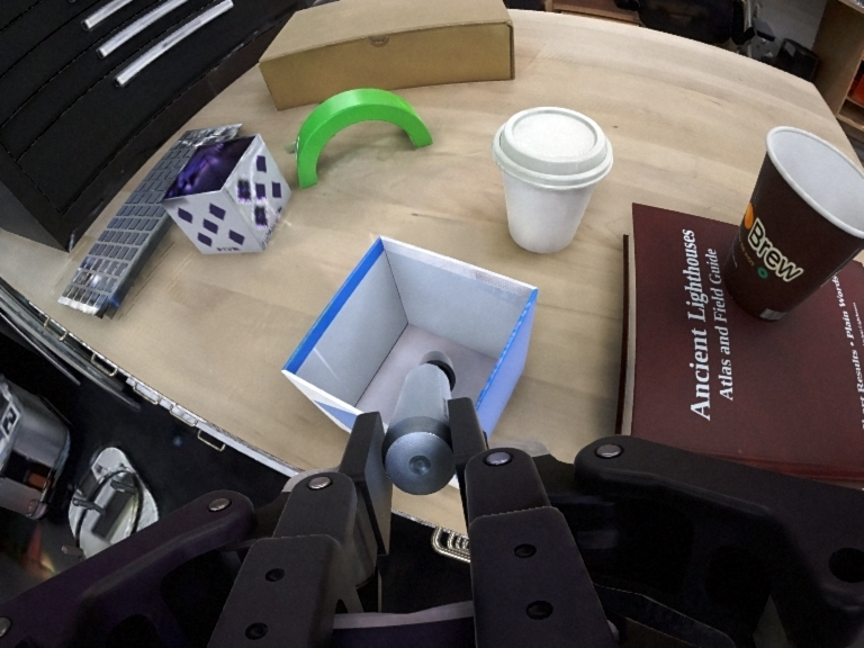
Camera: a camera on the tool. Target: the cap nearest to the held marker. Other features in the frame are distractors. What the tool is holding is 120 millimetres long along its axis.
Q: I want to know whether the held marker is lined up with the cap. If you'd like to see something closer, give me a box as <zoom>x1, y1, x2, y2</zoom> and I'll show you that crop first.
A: <zoom>370, 330, 490, 450</zoom>
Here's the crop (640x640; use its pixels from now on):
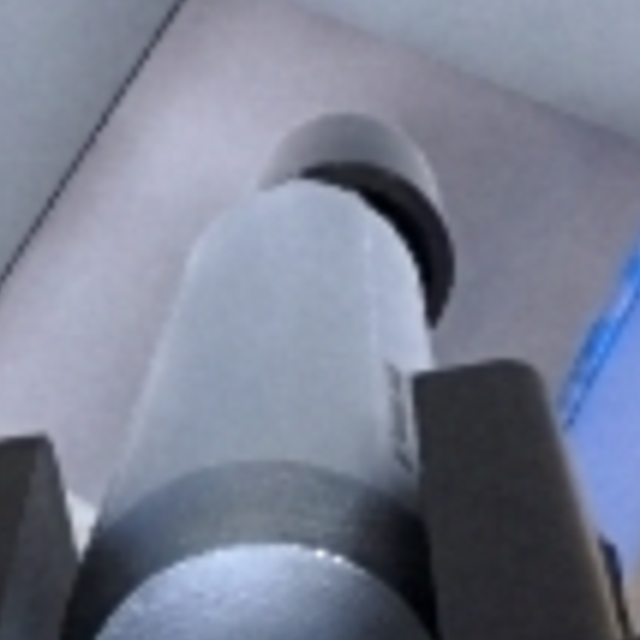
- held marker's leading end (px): (307, 258)
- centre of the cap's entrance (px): (346, 270)
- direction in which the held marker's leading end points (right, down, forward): [0.01, -0.06, 1.00]
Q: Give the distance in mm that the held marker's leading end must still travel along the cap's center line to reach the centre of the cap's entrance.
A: Unclear from nearly end-on: about 0 to 12 mm. A side view would settle it.
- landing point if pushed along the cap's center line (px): (307, 239)
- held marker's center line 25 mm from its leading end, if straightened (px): (303, 329)
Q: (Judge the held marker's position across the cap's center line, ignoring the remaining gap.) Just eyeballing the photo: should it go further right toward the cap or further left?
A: It should go further right.
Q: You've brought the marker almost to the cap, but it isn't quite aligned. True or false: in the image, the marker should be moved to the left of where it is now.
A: False
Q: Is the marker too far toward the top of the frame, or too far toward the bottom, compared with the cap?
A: Too far toward the top
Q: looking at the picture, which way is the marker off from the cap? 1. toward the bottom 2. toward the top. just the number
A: 2
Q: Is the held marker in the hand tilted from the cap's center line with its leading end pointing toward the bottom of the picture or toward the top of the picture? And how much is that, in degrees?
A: 3° down
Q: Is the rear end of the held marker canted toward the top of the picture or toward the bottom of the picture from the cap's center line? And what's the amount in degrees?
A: 3° up
